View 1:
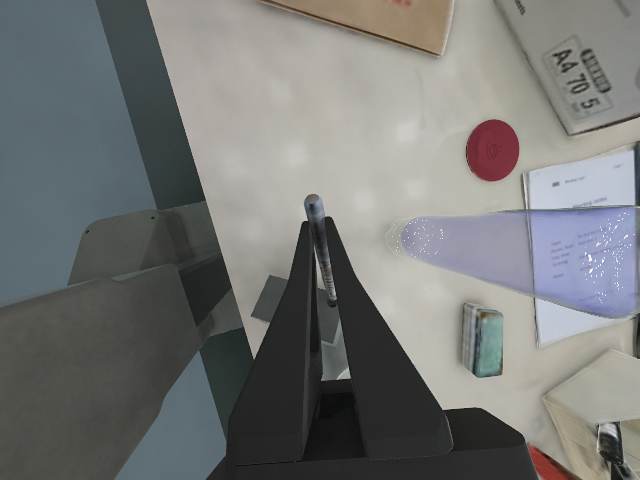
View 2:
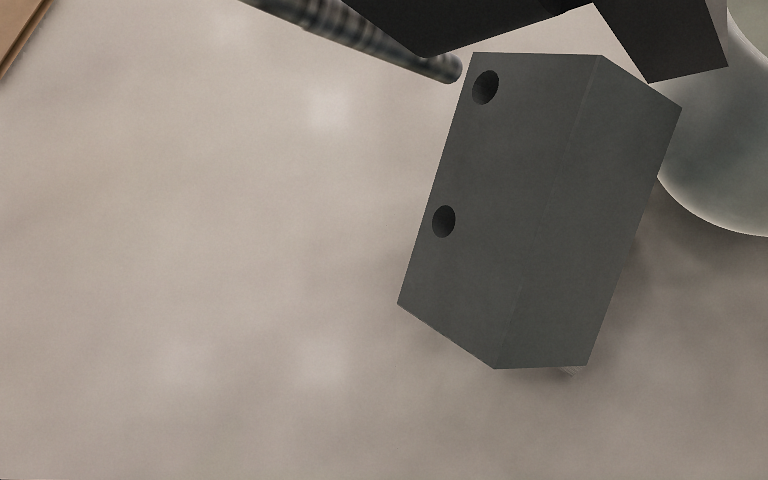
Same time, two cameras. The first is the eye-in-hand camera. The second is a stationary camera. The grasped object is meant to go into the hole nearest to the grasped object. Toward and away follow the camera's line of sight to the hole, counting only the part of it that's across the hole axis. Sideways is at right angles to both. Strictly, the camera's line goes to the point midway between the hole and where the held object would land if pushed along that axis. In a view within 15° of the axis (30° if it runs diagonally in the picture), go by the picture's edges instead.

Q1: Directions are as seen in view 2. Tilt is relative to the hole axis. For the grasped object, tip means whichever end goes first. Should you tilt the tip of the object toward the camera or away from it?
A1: away
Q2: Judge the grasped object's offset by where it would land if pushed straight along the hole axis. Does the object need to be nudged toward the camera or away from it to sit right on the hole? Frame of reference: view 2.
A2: Toward it
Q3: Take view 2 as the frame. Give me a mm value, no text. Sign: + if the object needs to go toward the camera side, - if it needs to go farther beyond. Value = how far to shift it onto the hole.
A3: 3
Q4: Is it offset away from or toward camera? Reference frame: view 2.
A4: Away
